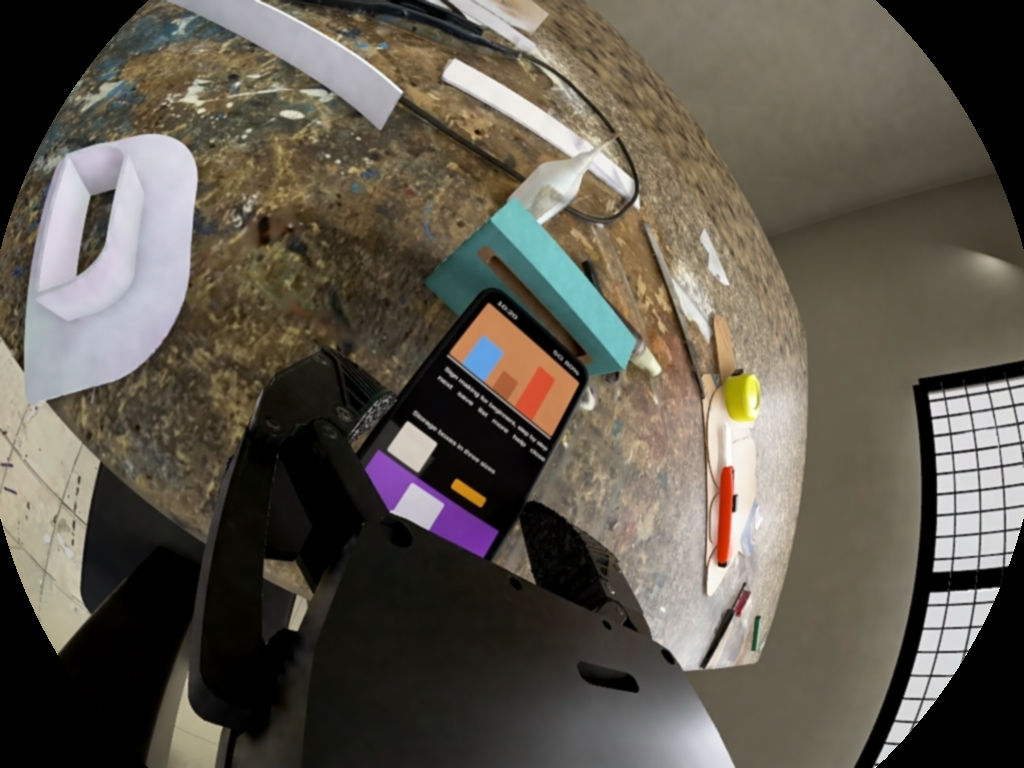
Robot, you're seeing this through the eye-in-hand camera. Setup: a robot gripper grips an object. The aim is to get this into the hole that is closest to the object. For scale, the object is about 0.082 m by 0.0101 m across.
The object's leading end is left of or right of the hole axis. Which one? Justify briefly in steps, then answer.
Leading end at (541,330), hole at (538,309)
Gap along the axis ≈ 10.4 mm
Pushed straight in, it lands at (549,318)
Its miss has a component of 13.7 px right
Scale that way ≈ 1.71 px/mm
Offset = 13.7 / 1.71 = 8.0 mm
So: right
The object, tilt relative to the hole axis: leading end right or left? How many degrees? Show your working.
Leading end at (541,330)
50 mm back along its center line: (498,398)
If it were straight, that would be at (498,398)
The difference has a component of 0.7 px left
At about 1.97 px/mm, that's 0.7 / 1.97 = 0.4 mm
Its back end leans asin(0.4 / 50) = 0° that way
So: 0°
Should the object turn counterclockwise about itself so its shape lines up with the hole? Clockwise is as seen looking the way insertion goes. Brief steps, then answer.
Across its leading end, its midline runs from (495,288) to (584,369)
Matched to the hole, that would run from (499,285) to (579,370)
So it's rolled about 8° counterclockwise
So: no
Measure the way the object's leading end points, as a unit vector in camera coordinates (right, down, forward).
[0.48, -0.76, 0.44]
